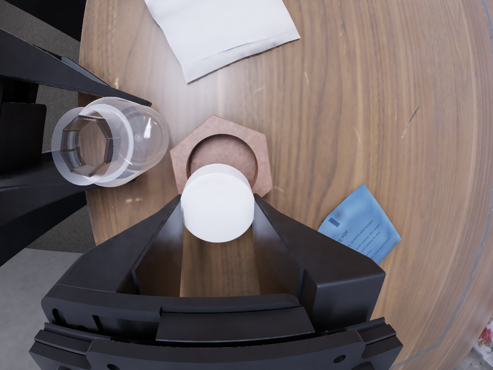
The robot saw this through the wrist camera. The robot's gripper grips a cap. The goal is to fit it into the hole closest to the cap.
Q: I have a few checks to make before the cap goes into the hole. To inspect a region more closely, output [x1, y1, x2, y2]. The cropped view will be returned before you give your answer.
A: [150, 80, 360, 290]
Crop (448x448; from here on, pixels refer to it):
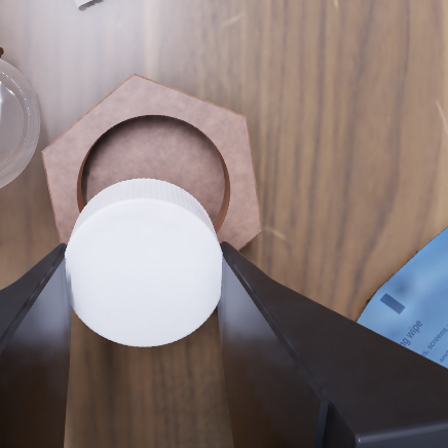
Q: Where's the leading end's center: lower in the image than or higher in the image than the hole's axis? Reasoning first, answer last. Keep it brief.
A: Leading end at [143, 248], hole at [153, 192]
Gap along the axis ≈ 13.6 mm
Pushed straight in, it lands at [143, 235]
Its miss has a component of 42.7 px down in the image
Scale that way ≈ 3.53 px/mm
Offset = 42.7 / 3.53 = 12.1 mm
Final answer: Lower
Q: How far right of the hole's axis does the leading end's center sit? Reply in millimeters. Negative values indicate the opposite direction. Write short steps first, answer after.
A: Leading end at [143, 248], hole at [153, 192]
Gap along the axis ≈ 13.6 mm
Pushed straight in, it lands at [143, 235]
Its miss has a component of 10.8 px left
Scale that way ≈ 3.61 px/mm
Offset = 10.8 / 3.61 = 3.0 mm
Final answer: -3.0
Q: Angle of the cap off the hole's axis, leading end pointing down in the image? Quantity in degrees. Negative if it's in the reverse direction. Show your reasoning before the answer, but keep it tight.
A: Leading end at [143, 248]
10 mm back along its center line: [143, 264]
If it were straight, that would be at [143, 260]
The difference has a component of 4.0 px down in the image
At about 4.04 px/mm, that's 4.0 / 4.04 = 1.0 mm
Its back end leans asin(1.0 / 10) = 6° that way, so its leading end points up in the image
Final answer: -6
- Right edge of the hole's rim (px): [230, 191]
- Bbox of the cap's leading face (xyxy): [71, 178, 215, 312]
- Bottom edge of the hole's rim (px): [155, 266]
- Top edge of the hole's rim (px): [152, 114]
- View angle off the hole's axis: 10 degrees
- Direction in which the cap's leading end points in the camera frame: [-0.11, -0.32, 0.94]
